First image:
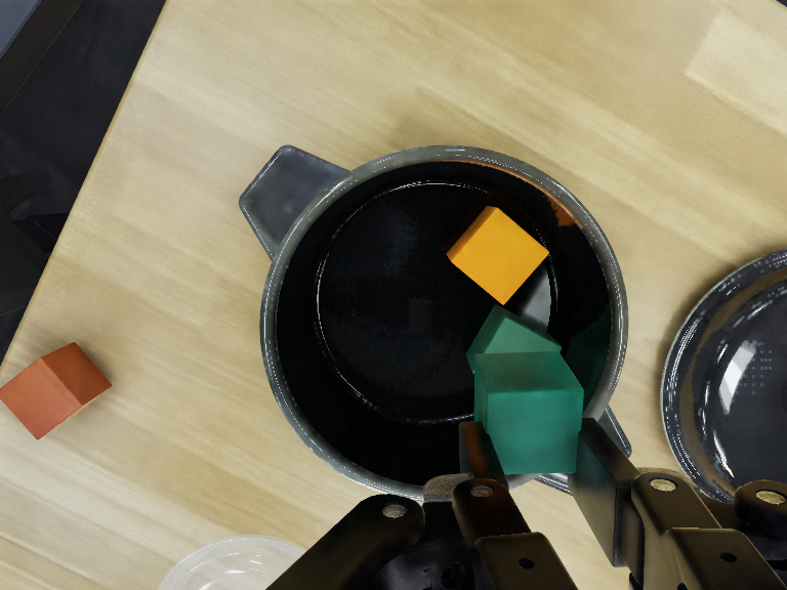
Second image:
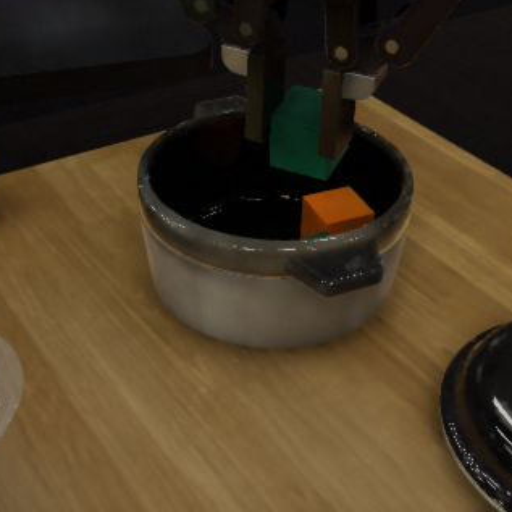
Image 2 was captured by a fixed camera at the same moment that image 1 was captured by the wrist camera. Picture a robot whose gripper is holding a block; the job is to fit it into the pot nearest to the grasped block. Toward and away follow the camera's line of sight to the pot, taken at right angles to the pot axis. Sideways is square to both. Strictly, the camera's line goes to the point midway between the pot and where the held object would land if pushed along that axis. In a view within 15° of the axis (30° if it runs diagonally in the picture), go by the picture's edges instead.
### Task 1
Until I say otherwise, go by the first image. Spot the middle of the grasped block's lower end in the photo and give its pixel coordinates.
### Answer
(515, 389)

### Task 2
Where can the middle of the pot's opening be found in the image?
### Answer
(444, 335)

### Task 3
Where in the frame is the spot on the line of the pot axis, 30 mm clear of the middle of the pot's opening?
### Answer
(451, 360)

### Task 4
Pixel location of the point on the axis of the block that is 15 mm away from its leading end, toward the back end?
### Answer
(525, 414)

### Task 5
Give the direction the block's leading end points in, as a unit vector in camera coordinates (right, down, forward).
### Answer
[0.01, -0.31, 0.95]

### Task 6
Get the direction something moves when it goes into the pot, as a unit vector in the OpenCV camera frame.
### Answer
[0.02, -0.17, 0.98]

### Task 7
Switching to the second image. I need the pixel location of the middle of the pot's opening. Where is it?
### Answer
(277, 166)

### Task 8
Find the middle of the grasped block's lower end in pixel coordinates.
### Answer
(309, 156)

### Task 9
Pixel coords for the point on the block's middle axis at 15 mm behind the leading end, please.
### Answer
(310, 127)

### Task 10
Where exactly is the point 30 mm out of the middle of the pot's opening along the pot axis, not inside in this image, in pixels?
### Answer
(279, 106)

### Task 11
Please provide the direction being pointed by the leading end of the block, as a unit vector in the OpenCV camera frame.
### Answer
[-0.01, 0.77, 0.63]

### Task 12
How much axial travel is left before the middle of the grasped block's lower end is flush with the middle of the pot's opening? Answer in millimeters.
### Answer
17.3 mm

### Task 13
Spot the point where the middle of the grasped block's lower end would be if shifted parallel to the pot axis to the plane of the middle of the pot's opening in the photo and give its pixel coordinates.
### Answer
(307, 191)

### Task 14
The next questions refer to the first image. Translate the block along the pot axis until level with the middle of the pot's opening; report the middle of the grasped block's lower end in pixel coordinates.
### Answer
(505, 372)

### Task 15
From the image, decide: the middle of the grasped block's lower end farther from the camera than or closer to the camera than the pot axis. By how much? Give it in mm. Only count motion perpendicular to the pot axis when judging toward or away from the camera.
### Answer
20.3 mm farther

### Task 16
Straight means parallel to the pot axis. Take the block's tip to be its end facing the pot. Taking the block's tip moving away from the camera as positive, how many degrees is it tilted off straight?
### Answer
-8°

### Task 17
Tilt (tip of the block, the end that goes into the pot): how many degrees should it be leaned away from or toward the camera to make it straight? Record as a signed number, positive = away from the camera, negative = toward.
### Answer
8°

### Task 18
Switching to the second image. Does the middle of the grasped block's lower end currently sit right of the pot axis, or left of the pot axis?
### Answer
Right
